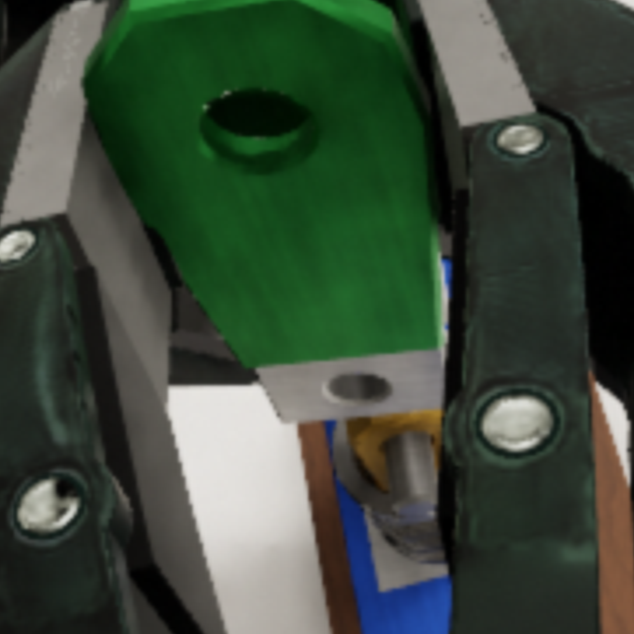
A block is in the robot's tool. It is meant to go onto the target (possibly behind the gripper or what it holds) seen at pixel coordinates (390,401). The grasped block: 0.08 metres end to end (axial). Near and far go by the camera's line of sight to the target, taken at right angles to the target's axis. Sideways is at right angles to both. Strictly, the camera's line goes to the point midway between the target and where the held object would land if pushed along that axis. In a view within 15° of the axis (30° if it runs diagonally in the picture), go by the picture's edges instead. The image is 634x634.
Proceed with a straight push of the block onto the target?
No. Tilt the block's upper end 5° left, pivoting on its lower end. Then push it straight on.
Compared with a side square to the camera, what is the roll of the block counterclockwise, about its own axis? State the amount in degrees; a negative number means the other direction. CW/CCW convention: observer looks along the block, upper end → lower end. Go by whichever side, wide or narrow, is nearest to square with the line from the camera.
-14
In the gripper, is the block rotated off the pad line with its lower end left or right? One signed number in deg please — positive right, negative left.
+1
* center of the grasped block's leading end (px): [366, 360]
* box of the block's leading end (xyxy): [280, 295, 457, 426]
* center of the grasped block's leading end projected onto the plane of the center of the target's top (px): [388, 401]
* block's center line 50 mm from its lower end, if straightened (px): [255, 153]
